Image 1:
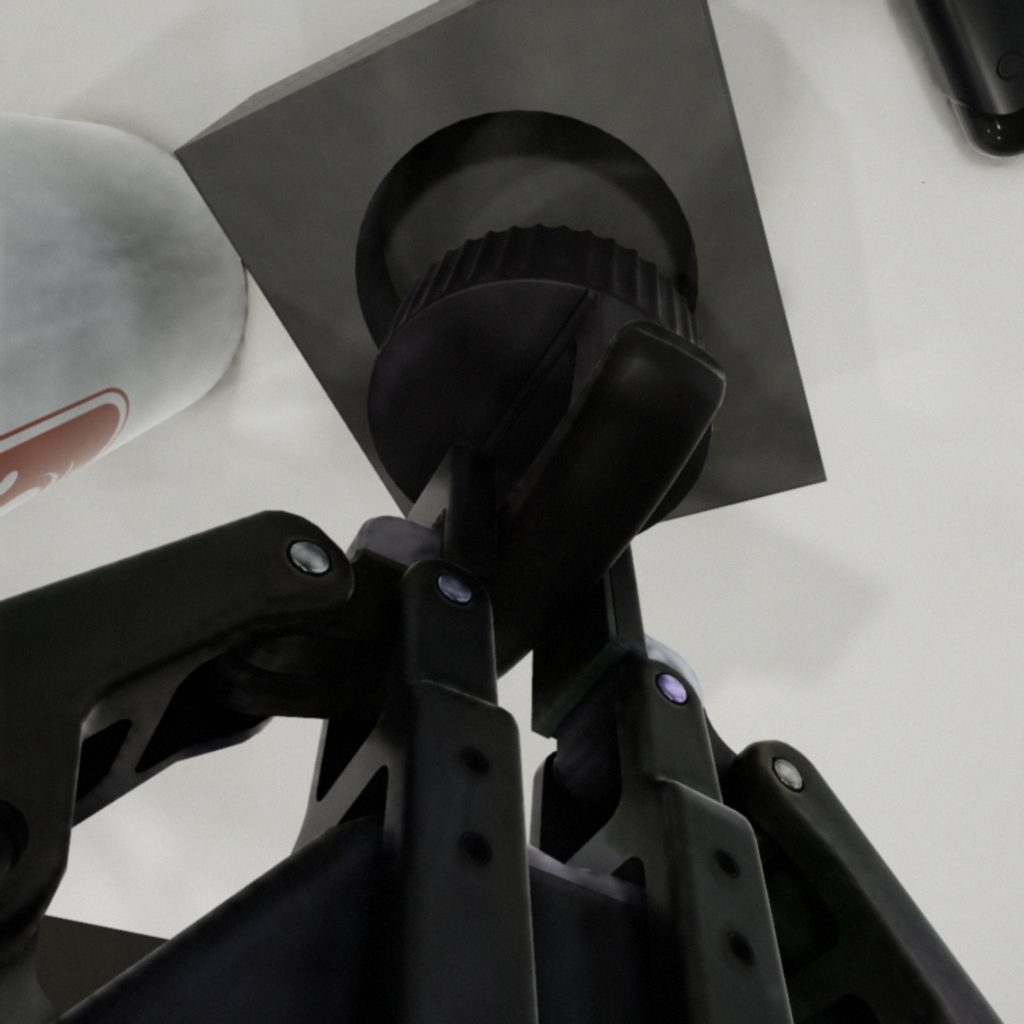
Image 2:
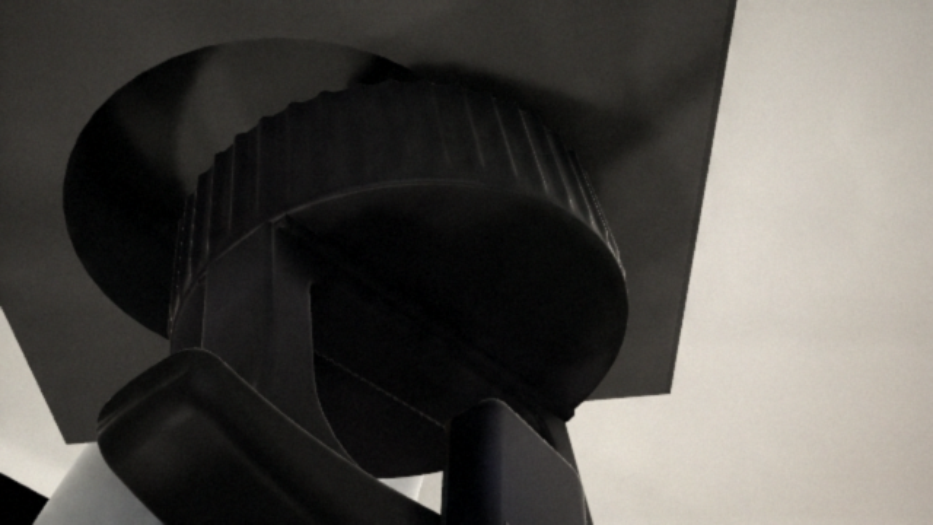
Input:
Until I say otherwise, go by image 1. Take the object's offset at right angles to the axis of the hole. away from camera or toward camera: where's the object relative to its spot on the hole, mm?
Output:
away from camera, 14 mm

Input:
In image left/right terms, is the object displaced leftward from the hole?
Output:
No

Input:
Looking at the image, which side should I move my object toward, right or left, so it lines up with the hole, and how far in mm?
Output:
Left, 8 mm

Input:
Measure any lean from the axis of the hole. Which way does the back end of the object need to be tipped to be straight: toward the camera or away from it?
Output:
The back end needs to be tipped toward the camera.

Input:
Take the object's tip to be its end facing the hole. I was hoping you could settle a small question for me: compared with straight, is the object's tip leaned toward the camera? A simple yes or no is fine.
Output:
Yes
